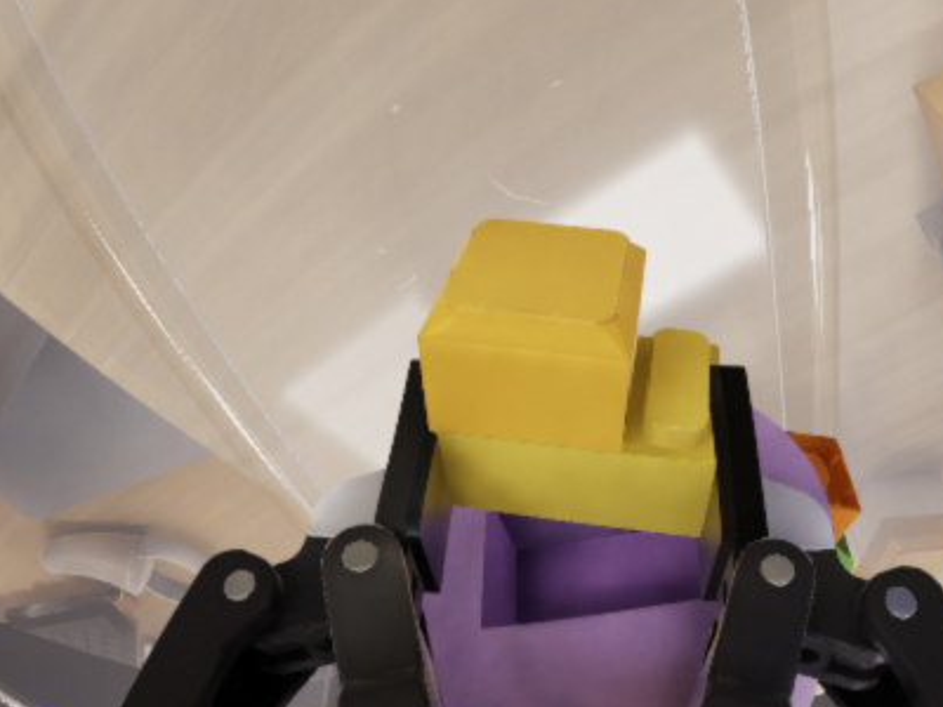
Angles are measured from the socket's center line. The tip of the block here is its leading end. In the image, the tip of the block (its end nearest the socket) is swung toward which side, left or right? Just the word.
left

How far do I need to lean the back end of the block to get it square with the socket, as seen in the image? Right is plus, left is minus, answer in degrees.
-15°

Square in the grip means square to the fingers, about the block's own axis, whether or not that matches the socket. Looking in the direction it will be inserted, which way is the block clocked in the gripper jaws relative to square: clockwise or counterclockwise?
Clockwise

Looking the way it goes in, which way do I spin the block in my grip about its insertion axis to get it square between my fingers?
Counterclockwise

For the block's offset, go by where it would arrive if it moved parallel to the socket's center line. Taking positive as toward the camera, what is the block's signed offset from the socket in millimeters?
-6.6 mm

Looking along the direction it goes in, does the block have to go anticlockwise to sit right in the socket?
Yes

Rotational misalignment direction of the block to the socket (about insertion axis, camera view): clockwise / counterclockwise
clockwise

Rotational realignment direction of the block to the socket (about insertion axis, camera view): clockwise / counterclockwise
counterclockwise
